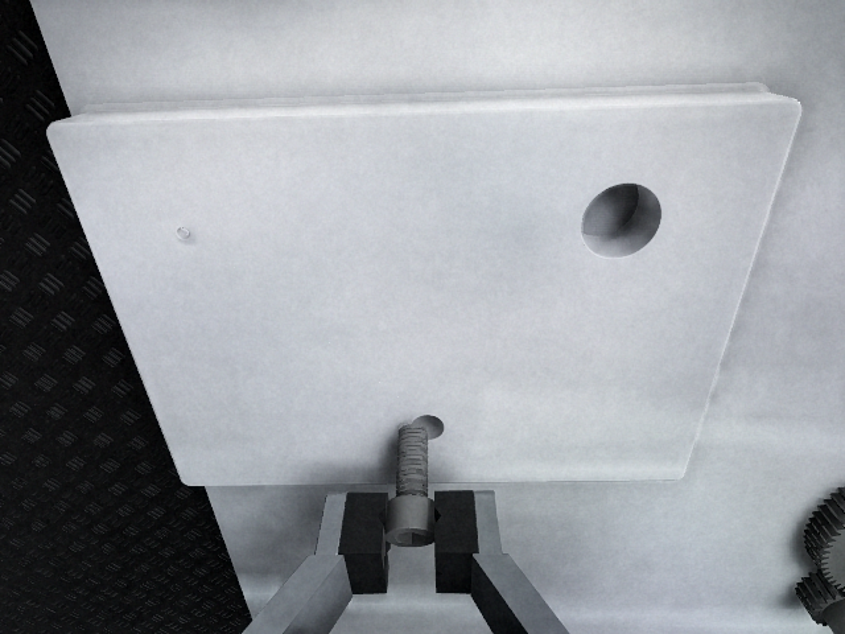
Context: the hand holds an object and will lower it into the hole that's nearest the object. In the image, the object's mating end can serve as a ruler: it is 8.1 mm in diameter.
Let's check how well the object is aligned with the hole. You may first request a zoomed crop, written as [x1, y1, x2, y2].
[340, 370, 500, 530]
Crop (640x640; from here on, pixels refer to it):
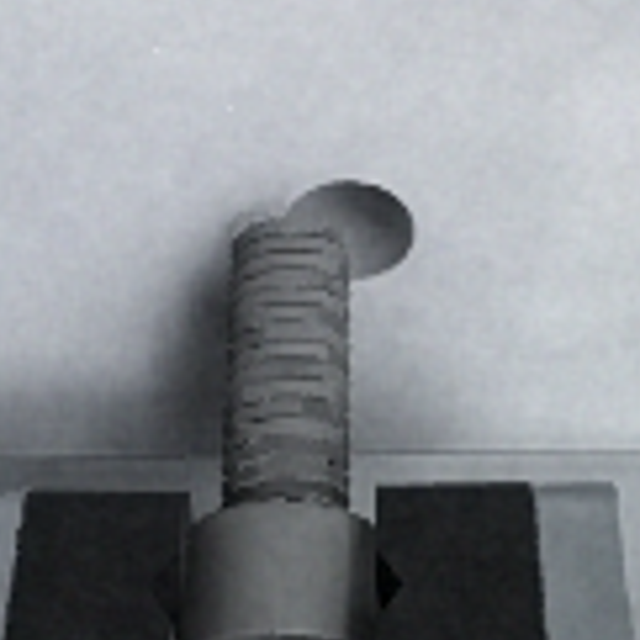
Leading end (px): [290, 249]
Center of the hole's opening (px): [347, 233]
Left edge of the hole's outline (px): [282, 231]
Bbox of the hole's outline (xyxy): [284, 183, 412, 281]
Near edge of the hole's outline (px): [349, 183]
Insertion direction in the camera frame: [0.01, -0.51, 0.86]
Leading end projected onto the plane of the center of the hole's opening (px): [291, 229]
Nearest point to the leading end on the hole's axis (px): [347, 253]
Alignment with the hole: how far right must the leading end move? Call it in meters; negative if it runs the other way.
0.0039
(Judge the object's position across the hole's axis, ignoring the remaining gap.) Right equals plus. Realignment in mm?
3.9 mm
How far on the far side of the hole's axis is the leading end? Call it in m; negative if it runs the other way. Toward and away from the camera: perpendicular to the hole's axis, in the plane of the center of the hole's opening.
-0.0002
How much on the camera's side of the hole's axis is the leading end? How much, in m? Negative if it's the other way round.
0.0002
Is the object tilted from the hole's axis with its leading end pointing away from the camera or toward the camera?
Toward
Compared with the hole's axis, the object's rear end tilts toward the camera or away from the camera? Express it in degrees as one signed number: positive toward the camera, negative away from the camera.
-16.6
